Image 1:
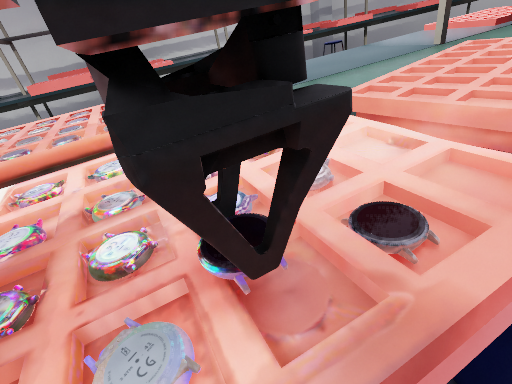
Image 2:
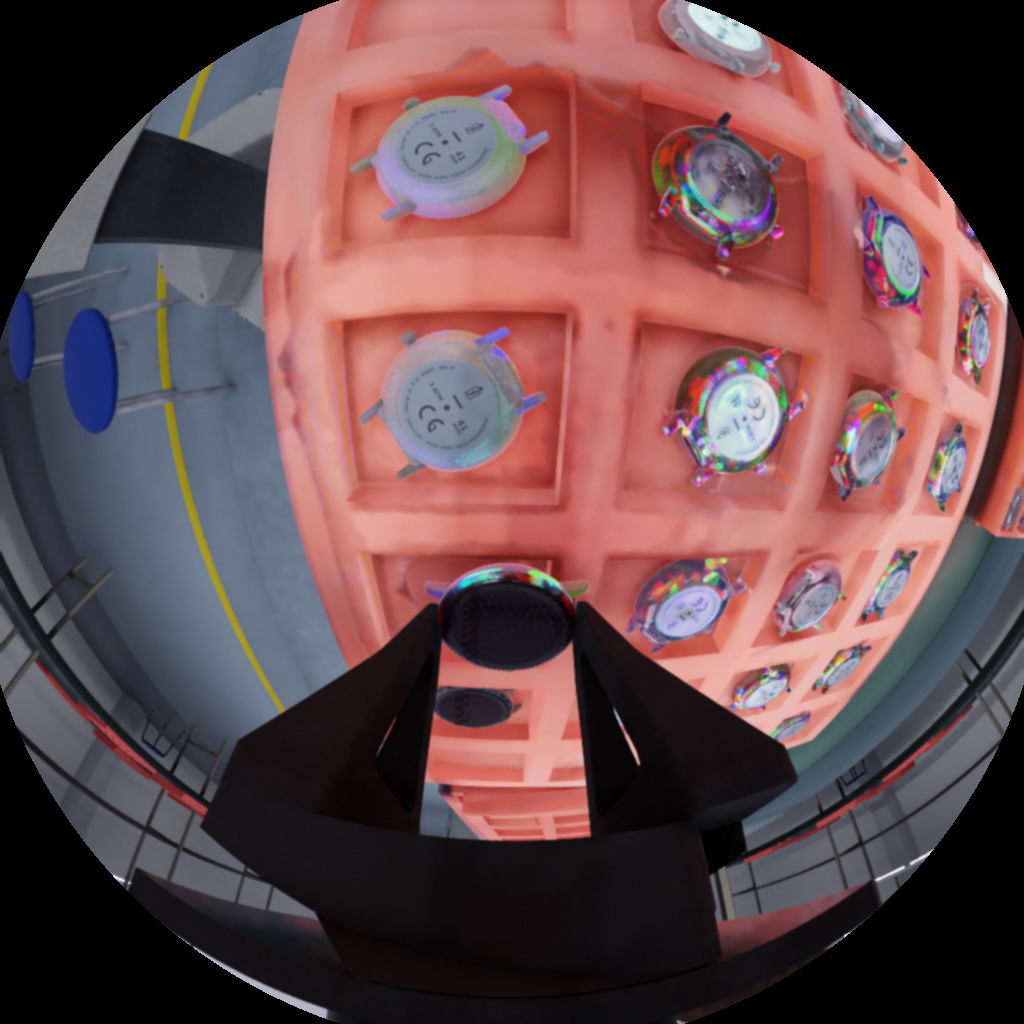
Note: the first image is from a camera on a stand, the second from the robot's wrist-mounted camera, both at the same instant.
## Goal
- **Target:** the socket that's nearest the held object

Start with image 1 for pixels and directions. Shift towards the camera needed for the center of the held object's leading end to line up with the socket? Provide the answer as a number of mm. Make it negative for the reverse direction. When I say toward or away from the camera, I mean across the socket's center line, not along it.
13
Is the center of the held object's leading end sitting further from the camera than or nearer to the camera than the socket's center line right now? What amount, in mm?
further, 13 mm
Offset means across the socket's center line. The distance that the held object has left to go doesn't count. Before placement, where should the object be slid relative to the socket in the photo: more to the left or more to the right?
It should be slid more to the right.
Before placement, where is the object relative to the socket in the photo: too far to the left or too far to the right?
It's too far to the left.
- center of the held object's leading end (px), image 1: (242, 252)
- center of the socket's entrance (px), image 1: (292, 276)
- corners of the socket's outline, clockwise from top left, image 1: (217, 261), (299, 221), (390, 296), (281, 370)
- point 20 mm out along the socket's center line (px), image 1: (288, 247)
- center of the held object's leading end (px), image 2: (507, 607)
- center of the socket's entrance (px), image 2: (454, 616)
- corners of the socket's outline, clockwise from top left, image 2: (354, 551), (552, 559), (540, 665), (383, 655)
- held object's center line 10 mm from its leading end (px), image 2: (506, 629)
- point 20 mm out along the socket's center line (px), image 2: (446, 657)
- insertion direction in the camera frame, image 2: [0.02, -0.48, 0.88]
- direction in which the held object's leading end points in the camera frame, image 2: [0.02, -0.46, 0.89]
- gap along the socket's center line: 11 mm
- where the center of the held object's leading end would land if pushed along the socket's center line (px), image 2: (508, 585)
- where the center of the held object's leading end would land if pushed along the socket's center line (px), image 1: (246, 267)
